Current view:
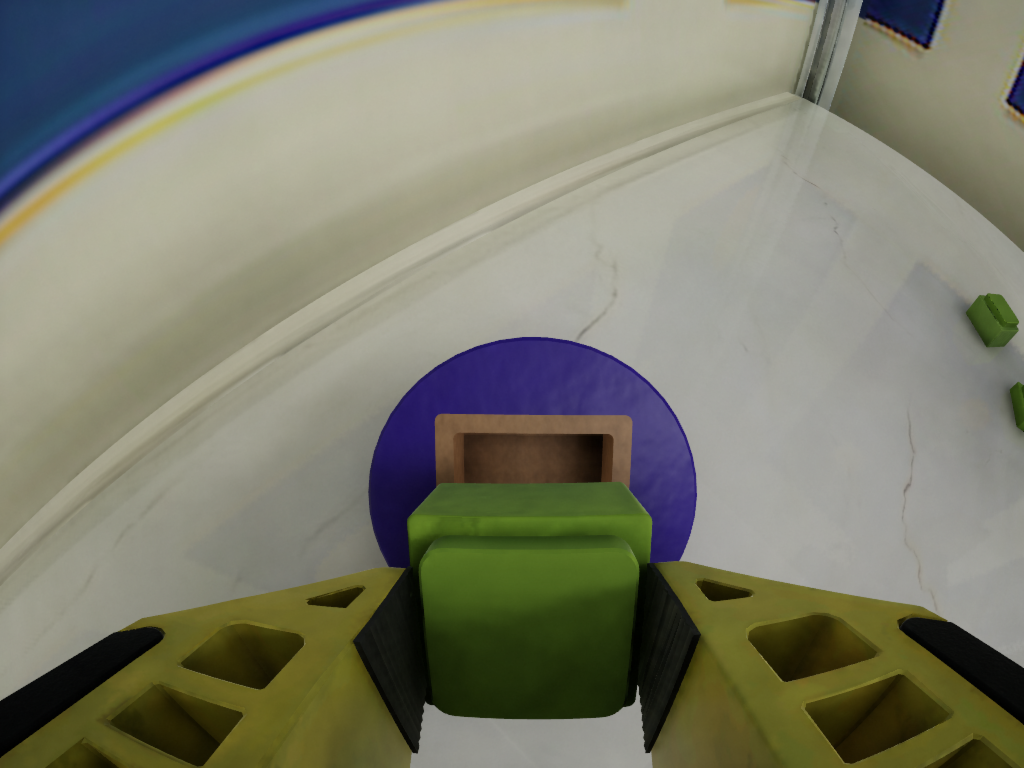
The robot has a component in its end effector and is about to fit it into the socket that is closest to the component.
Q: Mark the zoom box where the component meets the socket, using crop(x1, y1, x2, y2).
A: crop(340, 378, 730, 768)
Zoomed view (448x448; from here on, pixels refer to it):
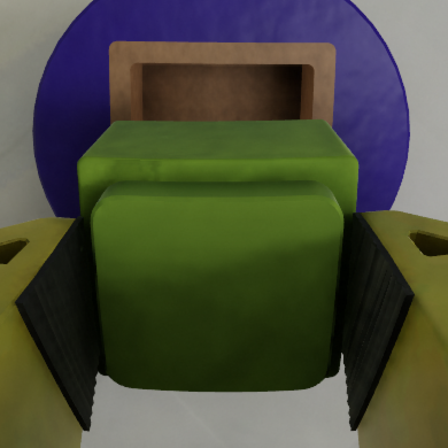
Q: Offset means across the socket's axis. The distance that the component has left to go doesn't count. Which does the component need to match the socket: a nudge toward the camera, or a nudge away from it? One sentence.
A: It needs a nudge toward the camera.
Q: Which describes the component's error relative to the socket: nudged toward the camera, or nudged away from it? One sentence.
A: It's nudged away from the camera.
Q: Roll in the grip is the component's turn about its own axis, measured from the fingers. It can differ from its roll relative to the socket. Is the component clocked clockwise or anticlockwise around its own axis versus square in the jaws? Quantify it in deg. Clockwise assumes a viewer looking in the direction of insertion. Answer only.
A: clockwise, 0.5°
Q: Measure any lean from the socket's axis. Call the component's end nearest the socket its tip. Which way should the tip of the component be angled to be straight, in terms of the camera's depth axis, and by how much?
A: Toward the camera, 3.1°
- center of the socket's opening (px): (221, 152)
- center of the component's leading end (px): (219, 221)
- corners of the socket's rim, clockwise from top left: (130, 62), (314, 64), (304, 230), (134, 227)
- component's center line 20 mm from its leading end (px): (217, 288)
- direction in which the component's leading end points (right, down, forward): [0.05, -0.02, 1.00]
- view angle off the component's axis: 23.9°
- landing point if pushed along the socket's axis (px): (220, 171)
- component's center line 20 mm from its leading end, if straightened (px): (218, 296)
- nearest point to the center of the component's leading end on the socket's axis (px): (220, 198)
